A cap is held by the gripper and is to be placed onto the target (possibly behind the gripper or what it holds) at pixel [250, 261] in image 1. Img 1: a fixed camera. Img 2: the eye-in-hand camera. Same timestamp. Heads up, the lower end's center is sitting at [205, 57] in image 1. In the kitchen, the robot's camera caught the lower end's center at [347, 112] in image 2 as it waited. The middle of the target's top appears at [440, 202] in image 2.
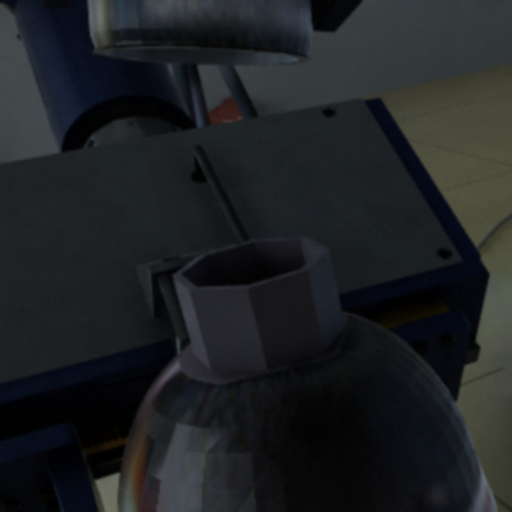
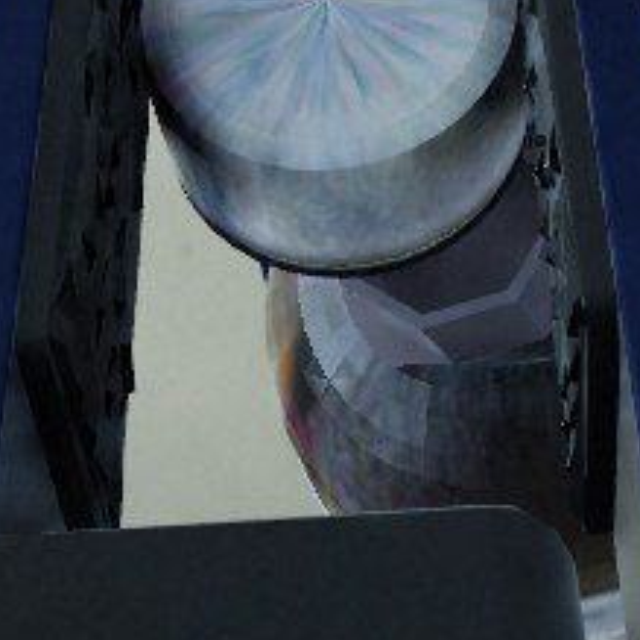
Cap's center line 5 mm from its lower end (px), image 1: [203, 22]
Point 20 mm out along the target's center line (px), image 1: [224, 144]
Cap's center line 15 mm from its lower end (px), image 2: [329, 20]
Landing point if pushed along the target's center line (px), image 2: [440, 227]
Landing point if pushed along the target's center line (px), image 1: [252, 265]
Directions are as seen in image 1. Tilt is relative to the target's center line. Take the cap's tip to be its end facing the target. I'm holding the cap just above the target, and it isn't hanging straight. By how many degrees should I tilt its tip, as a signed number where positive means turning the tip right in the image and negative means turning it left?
10°
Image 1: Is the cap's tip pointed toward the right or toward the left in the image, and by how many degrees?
Toward the left, 10°
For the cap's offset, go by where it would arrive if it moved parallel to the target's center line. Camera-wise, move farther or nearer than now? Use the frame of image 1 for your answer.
Farther
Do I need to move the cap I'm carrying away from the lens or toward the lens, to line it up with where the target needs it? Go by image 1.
I need to move it away from the lens.
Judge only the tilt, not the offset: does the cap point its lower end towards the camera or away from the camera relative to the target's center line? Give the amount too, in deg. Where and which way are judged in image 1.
Towards, 10°
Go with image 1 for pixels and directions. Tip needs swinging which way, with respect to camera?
Away from the camera.
